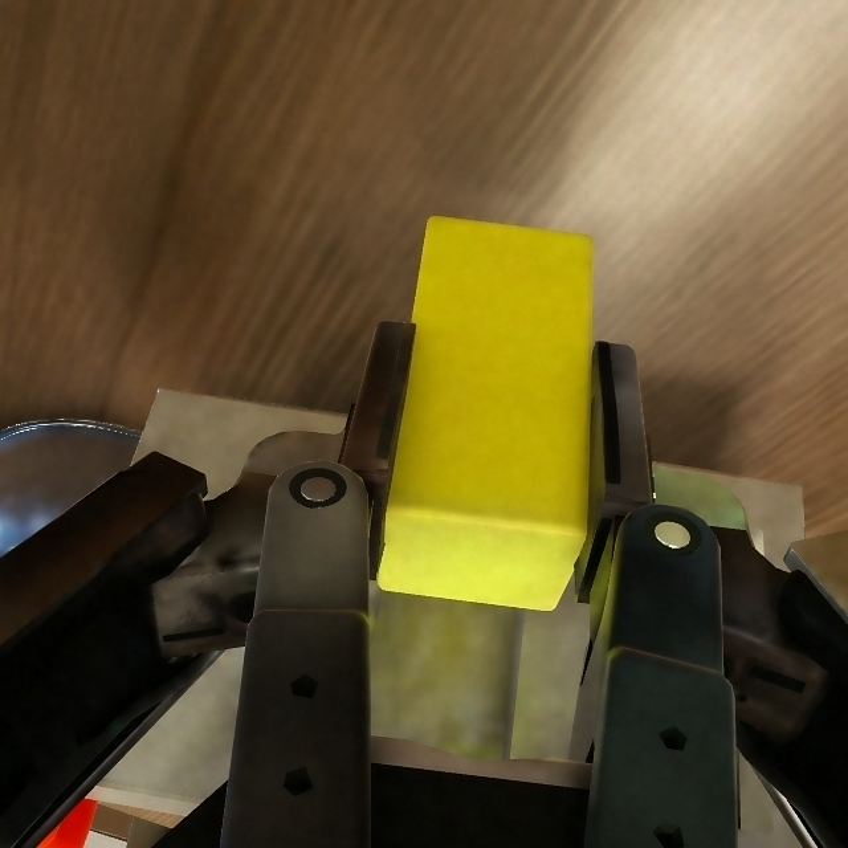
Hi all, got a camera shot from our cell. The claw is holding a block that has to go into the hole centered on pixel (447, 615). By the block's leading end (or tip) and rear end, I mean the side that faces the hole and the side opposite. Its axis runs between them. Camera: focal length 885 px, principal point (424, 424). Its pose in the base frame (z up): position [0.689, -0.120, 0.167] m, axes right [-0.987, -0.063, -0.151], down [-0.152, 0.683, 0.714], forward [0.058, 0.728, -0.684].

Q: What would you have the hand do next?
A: Swing the block's rear end 4 deg closer to the camera, pivoting on its leading end. Roll it 3 deg clockwise, as seen from its rear end. Move the block 0.9 mm left and 22.2 mm closer to the camera. Then push it straight in.

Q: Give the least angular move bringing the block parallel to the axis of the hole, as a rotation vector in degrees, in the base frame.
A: [-4, 0, 1]

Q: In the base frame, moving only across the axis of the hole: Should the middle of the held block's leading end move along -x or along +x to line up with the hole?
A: +x

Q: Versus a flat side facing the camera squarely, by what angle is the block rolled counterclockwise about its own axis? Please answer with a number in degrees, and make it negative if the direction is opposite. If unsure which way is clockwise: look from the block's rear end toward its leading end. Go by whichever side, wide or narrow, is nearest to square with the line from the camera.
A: 5

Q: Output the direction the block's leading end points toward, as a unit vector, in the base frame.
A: [0.02, 0.99, -0.17]

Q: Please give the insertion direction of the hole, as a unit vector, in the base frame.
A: [0.00, 0.97, -0.23]
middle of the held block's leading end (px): (479, 451)
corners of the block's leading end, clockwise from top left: (418, 319), (562, 337), (554, 614), (377, 591)
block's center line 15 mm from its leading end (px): (488, 405)
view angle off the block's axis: 32 deg
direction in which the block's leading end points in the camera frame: [-0.05, 0.55, 0.83]
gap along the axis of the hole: 29.4 mm
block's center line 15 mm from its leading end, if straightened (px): (486, 410)
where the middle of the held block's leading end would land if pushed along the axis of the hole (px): (468, 516)
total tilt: 4 deg
